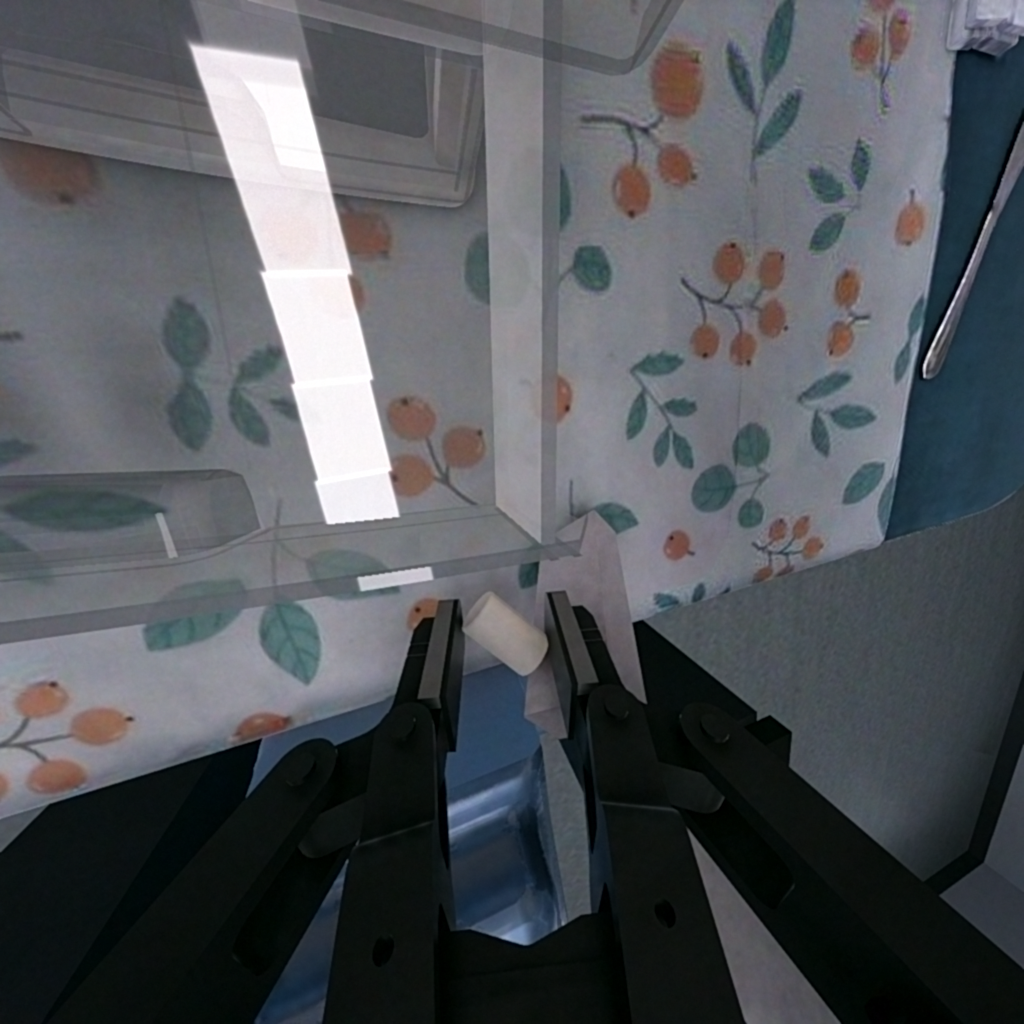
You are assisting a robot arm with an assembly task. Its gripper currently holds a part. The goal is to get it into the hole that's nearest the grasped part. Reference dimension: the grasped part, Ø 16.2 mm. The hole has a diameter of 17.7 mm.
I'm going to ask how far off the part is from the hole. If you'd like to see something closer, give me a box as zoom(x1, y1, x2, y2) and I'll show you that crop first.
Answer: zoom(460, 590, 630, 760)
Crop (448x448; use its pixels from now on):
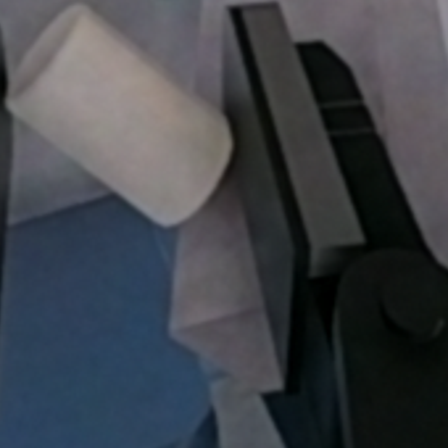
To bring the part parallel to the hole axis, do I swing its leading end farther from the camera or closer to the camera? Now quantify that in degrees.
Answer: 13.6° farther
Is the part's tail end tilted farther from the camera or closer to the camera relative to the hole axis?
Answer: farther
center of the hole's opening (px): (261, 167)
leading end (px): (195, 171)
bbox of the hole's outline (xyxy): [214, 109, 312, 231]
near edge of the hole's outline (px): (300, 194)
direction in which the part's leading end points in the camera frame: [0.76, 0.64, 0.12]
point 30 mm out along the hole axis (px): (113, 55)
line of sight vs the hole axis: 49.0°
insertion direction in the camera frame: [0.69, 0.64, 0.34]
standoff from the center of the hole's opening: 9 mm
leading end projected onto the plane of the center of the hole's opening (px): (240, 204)
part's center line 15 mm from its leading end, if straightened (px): (118, 115)
